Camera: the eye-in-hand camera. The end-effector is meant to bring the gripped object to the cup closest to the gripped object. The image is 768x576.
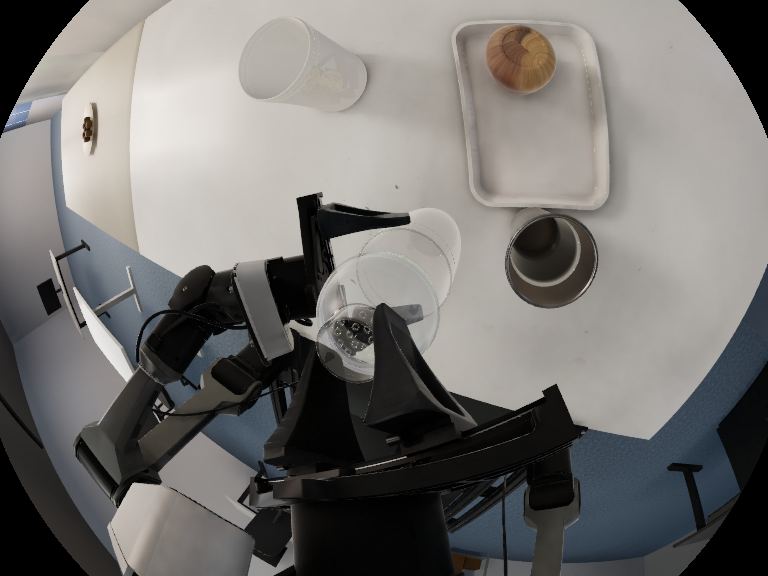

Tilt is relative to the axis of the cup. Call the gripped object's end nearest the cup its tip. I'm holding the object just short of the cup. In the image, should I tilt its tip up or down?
Up
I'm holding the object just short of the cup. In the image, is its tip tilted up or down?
Down
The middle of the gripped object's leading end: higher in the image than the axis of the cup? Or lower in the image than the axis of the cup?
Lower
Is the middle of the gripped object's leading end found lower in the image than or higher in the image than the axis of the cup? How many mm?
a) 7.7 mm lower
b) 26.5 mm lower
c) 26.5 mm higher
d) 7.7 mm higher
a
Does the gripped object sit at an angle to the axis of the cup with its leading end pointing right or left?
Left
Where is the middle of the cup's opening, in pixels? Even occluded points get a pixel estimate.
[402, 276]
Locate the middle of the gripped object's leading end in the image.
[384, 304]
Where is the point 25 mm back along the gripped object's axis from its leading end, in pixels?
[375, 316]
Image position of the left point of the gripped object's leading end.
[334, 297]
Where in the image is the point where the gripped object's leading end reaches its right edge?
[437, 311]
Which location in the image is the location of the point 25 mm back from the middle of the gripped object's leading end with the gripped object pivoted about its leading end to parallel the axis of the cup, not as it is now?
[372, 321]
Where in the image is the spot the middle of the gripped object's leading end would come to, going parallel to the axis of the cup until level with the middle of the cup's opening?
[398, 284]
